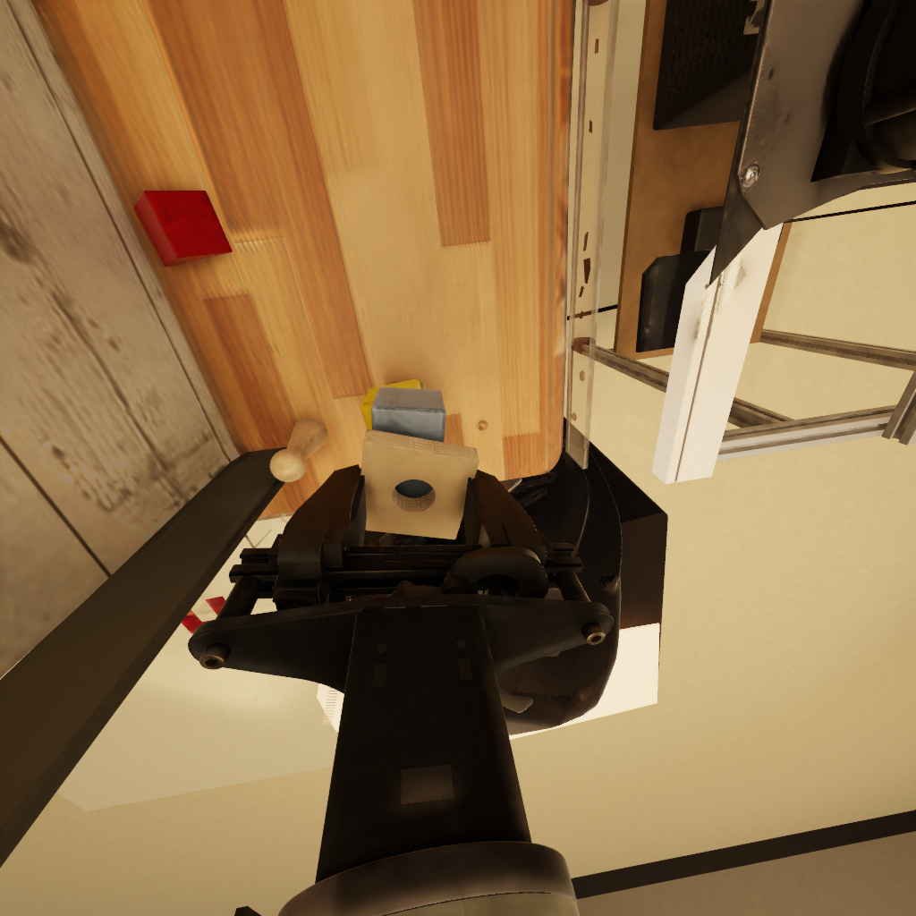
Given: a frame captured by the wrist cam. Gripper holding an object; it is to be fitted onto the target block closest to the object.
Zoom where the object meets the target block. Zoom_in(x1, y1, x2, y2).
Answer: zoom_in(280, 340, 510, 570)
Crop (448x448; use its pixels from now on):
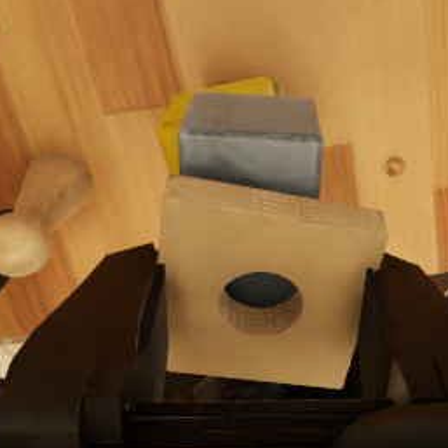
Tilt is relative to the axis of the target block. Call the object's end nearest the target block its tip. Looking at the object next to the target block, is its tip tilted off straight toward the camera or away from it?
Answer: Its tip is tilted off toward the camera.
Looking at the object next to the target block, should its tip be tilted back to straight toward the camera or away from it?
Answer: Its tip should be tilted back away from the camera.
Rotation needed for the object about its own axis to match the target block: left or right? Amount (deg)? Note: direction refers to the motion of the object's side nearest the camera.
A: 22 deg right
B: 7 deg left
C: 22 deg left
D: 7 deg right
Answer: B
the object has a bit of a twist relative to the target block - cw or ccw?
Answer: cw
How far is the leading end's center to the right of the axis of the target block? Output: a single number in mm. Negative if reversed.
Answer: 3.1
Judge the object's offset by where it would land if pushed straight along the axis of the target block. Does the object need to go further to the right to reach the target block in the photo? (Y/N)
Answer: N
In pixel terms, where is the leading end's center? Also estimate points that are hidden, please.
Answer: (263, 276)
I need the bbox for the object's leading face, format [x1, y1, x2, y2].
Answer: [153, 173, 384, 359]
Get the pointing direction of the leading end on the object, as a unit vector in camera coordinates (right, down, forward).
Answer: [-0.10, -0.56, 0.82]
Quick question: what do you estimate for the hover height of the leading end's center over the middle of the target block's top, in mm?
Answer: 5.4 mm
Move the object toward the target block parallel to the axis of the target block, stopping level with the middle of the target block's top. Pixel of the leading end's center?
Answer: (263, 264)
